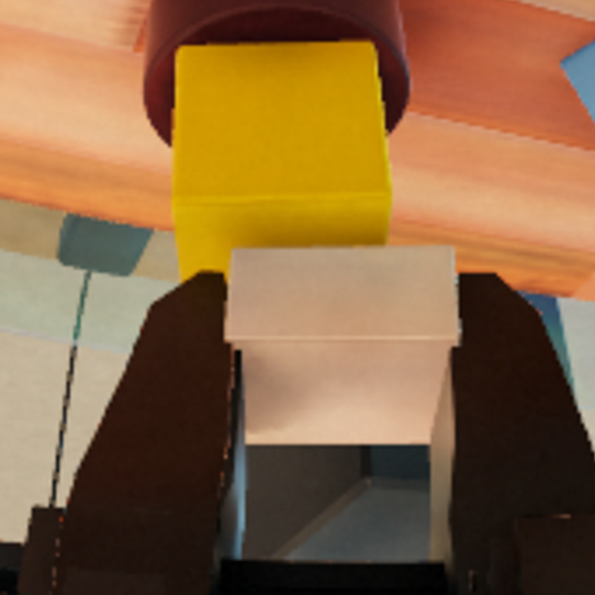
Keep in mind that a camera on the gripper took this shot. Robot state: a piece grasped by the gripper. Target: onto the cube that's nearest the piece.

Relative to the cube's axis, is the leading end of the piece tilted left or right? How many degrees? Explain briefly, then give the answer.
Leading end at [342, 306]
10 mm back along its center line: [342, 369]
If it were straight, that would be at [346, 371]
The difference has a component of 4.7 px left
At about 7.64 px/mm, that's 4.7 / 7.64 = 0.6 mm
Its tail end leans asin(0.6 / 10) = 3° that way, so its leading end points right
Answer: 3° right
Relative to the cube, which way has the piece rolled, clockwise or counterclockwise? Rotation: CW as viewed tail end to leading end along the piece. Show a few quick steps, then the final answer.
Across its leading end, its midline runs from [238, 306] to [446, 304]
Matched to the cube, that would run from [238, 304] to [445, 307]
So it's rolled about 3° counterclockwise
Answer: counterclockwise
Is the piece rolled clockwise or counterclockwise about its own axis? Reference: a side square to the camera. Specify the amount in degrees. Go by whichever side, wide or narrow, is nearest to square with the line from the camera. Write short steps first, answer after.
Across its leading end, its midline runs from [238, 306] to [446, 304]
Square to the camera, that would run from [238, 306] to [446, 304]
So it's rolled about 0°
Answer: 0°
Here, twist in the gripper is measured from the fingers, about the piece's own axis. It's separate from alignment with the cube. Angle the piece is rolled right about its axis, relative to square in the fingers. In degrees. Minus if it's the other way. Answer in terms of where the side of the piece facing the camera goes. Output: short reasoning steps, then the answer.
Across its leading end, its midline runs from [238, 306] to [446, 304]
Square in the fingers, that would run from [238, 304] to [445, 307]
So it's rolled about 2° left
Answer: -2
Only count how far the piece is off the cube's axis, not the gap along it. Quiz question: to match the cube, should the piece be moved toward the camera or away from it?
Toward it
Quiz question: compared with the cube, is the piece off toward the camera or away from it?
Away from it
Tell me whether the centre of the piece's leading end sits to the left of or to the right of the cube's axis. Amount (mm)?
7.8 mm right
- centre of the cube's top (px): [282, 262]
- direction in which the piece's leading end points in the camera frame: [0.07, -0.67, 0.74]
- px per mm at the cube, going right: 7.4
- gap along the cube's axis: 4.6 mm
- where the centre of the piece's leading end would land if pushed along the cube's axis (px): [340, 278]
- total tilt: 5°
